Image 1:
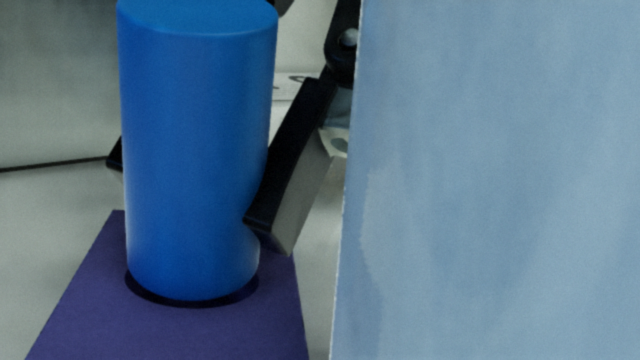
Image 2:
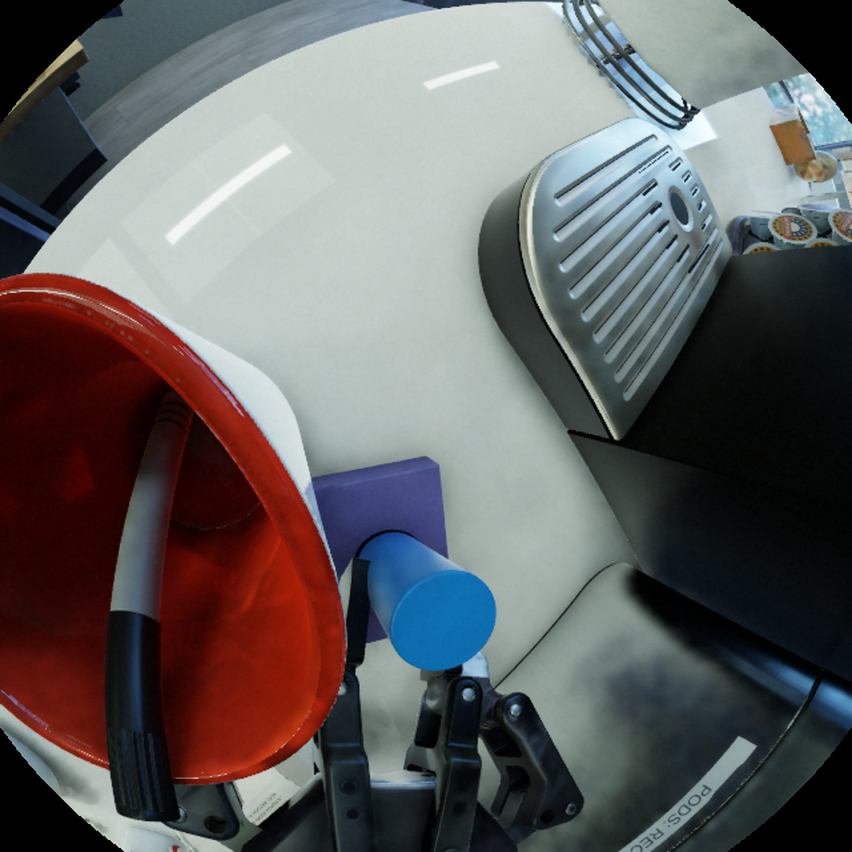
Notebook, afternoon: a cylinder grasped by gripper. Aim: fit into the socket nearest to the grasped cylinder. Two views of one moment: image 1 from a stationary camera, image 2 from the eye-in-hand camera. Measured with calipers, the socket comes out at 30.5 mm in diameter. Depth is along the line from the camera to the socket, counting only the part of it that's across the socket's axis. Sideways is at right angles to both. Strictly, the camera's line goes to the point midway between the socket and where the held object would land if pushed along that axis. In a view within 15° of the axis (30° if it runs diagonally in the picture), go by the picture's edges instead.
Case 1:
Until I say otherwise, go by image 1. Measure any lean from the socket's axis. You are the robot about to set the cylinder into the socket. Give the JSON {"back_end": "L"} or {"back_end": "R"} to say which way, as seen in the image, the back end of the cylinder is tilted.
{"back_end": "L"}

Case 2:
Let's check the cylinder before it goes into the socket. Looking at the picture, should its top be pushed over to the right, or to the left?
Right

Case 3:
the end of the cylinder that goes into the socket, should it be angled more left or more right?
left

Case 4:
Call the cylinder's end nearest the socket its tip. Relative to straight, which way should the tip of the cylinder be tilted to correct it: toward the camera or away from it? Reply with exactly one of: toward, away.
toward

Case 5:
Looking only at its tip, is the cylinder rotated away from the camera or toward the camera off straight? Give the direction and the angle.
Away from the camera, 15°

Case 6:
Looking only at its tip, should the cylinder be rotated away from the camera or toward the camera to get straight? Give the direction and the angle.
Toward the camera, 15°
